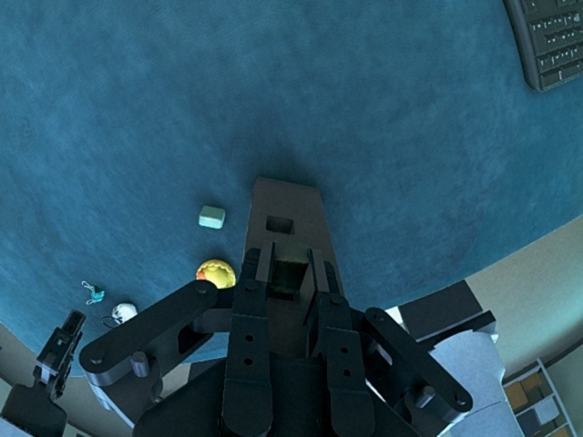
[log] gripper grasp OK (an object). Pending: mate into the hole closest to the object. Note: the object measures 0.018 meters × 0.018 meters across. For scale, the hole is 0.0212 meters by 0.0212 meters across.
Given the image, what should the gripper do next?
Turn the object 3° counterclockwise, as seen from its rear end. Then guide it straight in.
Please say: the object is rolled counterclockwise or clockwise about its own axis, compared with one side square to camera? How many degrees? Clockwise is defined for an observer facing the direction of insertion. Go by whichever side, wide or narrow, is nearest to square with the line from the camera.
Counterclockwise, 9°
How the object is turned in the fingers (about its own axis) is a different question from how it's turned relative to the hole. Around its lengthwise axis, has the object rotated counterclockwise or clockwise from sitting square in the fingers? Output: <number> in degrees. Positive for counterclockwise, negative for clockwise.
1
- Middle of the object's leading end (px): (282,281)
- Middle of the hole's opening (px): (281,285)
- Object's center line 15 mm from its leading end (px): (288,261)
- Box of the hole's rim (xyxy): [262, 270, 300, 301]
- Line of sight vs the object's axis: 47°
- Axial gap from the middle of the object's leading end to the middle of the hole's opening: 2.8 mm
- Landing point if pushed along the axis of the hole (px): (281,285)
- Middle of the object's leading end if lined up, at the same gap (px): (282,282)
